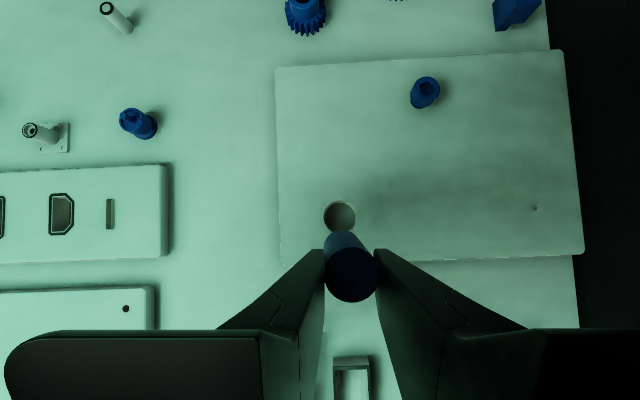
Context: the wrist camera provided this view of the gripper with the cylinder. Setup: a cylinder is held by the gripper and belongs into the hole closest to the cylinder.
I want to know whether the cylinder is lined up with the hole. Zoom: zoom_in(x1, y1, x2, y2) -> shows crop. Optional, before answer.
zoom_in(250, 150, 410, 310)
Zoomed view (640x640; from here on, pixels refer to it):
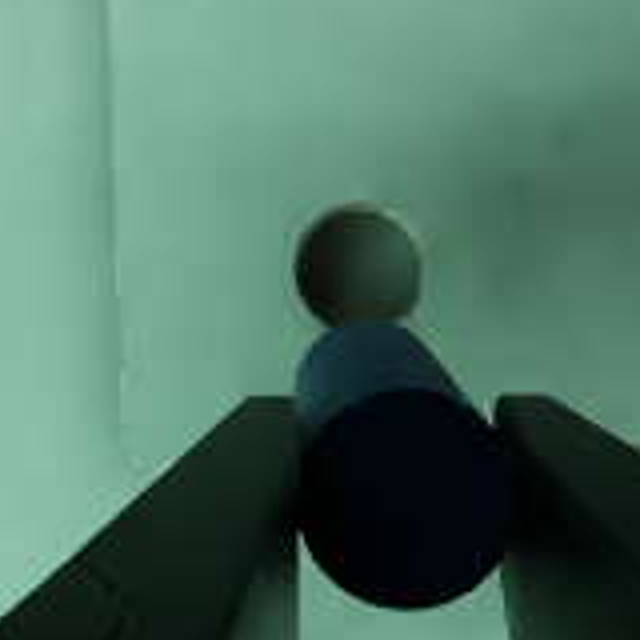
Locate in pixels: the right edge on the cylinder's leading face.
(443, 393)
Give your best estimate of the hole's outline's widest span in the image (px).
133
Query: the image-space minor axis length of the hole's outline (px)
130
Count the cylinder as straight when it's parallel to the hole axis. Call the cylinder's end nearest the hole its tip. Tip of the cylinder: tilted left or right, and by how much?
Left by 2°
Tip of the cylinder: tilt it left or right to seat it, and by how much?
Right by 2°
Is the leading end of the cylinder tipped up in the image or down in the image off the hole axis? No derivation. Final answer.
up
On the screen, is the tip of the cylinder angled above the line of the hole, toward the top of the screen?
Yes
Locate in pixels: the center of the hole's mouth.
(361, 267)
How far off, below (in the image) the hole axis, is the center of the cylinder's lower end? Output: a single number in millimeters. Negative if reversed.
+14.4
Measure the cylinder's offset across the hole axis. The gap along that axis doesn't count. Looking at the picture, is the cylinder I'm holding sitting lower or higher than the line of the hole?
lower
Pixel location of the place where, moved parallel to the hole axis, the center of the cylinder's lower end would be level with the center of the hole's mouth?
(363, 382)
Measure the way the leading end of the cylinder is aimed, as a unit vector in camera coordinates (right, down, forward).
[0.01, -0.02, 1.00]
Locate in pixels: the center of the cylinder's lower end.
(368, 393)
